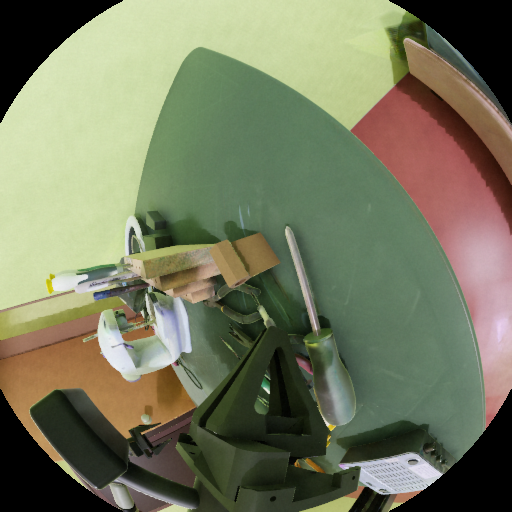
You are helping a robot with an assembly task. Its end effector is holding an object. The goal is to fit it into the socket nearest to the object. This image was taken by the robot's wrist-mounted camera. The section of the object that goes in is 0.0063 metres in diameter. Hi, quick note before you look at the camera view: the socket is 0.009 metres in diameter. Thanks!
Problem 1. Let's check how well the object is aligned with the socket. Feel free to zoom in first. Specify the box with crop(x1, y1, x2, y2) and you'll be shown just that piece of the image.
crop(200, 260, 300, 360)
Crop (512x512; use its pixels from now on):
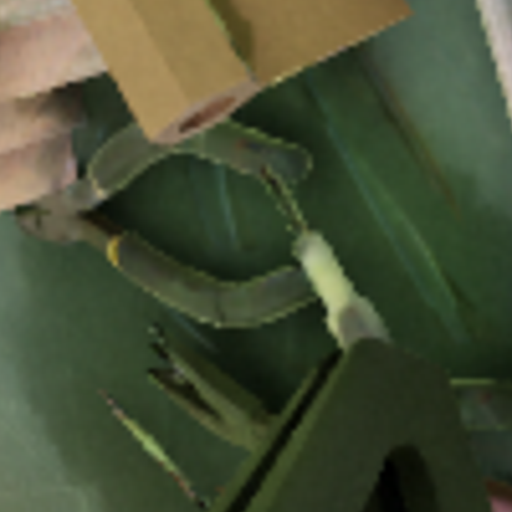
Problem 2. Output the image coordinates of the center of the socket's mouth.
(207, 113)
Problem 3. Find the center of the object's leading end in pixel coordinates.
(263, 165)
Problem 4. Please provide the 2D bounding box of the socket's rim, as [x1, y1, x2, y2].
[179, 96, 235, 131]
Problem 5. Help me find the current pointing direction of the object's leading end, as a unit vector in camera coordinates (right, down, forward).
[-0.49, -0.82, 0.29]
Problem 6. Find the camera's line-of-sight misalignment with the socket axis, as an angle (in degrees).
78
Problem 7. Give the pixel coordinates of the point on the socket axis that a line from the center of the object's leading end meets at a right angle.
(242, 172)
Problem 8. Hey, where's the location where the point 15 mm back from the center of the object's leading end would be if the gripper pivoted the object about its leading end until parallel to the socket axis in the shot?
(319, 256)
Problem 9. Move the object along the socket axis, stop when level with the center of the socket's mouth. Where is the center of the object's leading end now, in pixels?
(229, 108)
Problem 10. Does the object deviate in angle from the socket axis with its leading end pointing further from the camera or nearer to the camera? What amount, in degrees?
0 degrees
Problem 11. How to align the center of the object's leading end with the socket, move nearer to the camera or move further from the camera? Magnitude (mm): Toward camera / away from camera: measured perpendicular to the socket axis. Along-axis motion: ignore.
Hard to tell from this view: probably between 15 mm nearer and 1 mm nearer. I'd look again from closer, or from another side.
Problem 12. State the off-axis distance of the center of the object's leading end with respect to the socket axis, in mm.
5
